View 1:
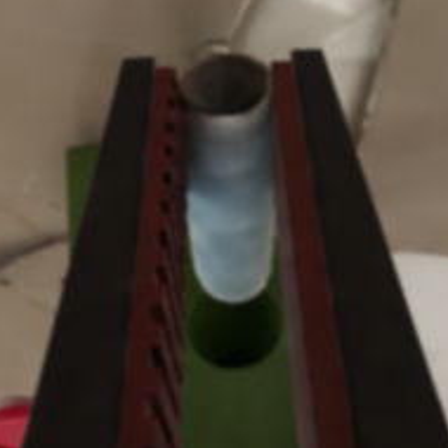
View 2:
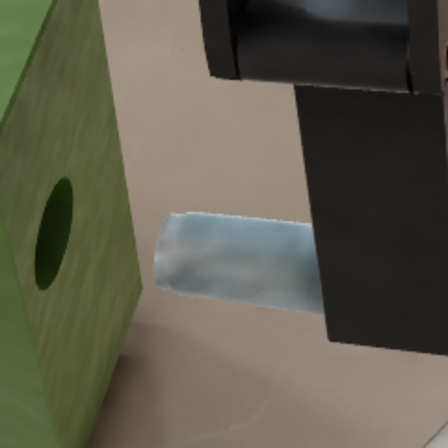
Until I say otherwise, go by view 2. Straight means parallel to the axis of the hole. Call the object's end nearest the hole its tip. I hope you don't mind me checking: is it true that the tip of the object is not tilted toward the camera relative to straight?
Yes

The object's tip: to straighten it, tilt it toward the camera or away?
Toward, by 5°.

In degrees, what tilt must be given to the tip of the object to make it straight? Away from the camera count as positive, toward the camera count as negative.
-5°

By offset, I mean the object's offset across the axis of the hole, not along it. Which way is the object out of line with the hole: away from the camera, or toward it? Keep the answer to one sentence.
It is out of line toward the camera.

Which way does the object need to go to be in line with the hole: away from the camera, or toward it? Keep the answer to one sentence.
It needs to go away from the camera.

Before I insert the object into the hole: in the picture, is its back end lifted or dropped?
Lifted

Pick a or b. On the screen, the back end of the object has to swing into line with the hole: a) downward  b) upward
a

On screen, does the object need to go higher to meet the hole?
No

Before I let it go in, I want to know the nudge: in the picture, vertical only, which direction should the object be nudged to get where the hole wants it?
Down
